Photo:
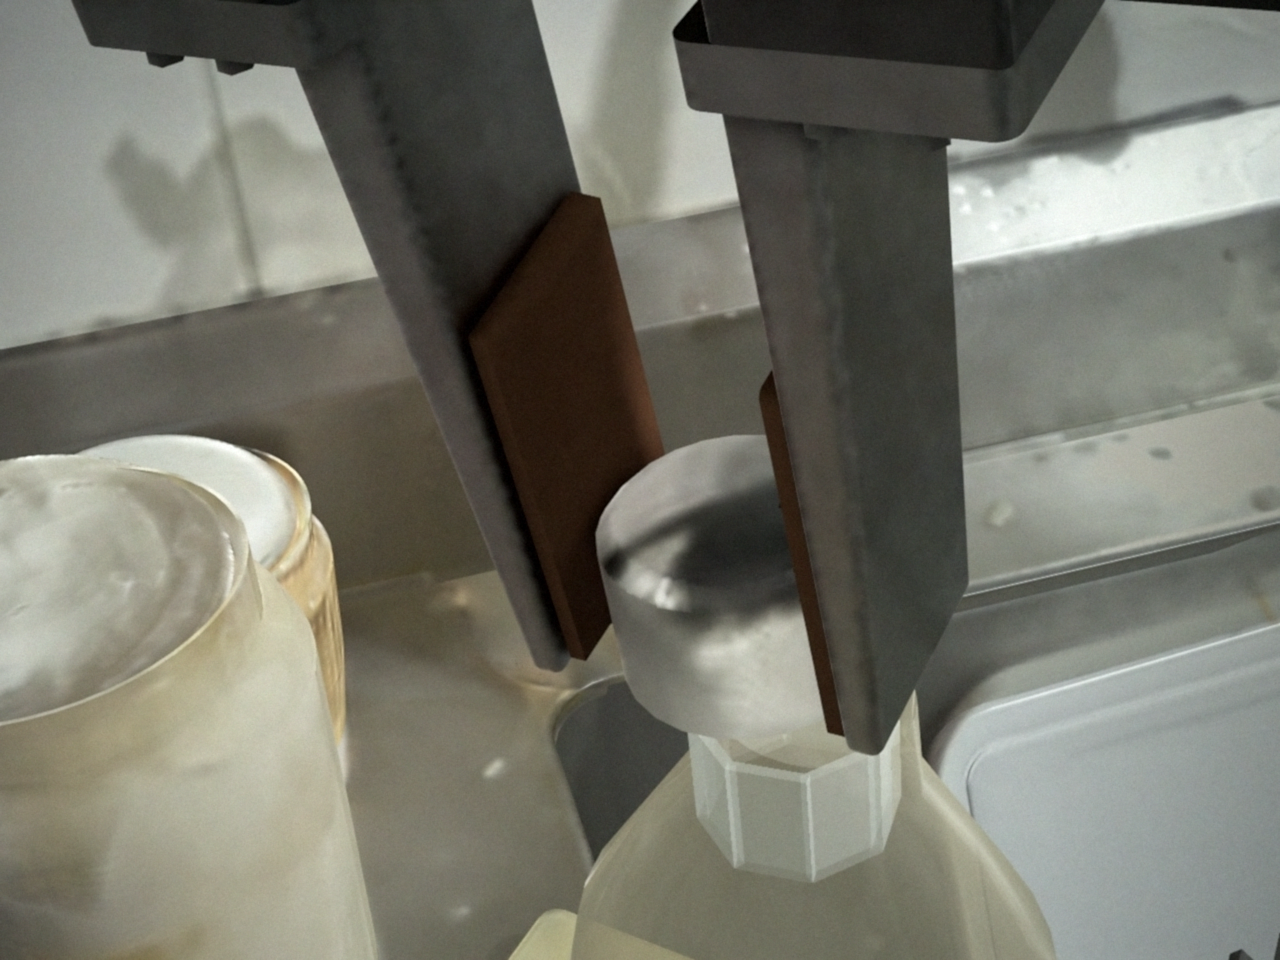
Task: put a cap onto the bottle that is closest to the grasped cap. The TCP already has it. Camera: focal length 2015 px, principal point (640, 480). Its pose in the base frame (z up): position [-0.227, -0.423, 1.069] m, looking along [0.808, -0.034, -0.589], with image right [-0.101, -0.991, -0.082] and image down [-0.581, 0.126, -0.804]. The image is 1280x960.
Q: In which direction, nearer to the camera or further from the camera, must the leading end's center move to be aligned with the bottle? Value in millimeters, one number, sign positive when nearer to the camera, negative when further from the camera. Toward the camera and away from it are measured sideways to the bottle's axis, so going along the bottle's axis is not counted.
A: -0.3

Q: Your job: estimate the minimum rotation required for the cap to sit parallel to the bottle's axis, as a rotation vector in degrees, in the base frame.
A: [4, 0, 0]

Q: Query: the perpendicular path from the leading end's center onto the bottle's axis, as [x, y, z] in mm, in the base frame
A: [-0.2, -4.2, 0.0]

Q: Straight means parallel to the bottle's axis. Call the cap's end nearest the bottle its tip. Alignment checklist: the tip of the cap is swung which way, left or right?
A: right

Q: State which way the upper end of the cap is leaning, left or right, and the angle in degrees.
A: Left, 4 degrees

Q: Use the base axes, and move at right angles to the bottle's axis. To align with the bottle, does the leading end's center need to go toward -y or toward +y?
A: -y

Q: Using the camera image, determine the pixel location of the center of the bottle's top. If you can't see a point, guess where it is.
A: (793, 707)

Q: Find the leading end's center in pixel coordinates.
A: (753, 645)

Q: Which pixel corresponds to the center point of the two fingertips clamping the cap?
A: (749, 621)

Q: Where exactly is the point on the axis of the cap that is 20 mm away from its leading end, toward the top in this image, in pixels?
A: (729, 507)

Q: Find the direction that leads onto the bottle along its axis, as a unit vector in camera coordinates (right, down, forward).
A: [0.08, 0.80, 0.59]

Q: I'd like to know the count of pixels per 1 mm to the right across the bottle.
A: 8.6

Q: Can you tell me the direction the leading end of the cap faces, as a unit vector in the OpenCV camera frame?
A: [0.16, 0.79, 0.59]

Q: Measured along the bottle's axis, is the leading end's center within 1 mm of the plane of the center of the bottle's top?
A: no

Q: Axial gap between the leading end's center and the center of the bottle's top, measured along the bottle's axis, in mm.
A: 10.1 mm

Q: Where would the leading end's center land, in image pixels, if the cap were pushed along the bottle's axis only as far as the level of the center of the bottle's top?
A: (757, 711)

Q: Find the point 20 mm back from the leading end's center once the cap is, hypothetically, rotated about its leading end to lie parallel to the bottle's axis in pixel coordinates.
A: (744, 504)
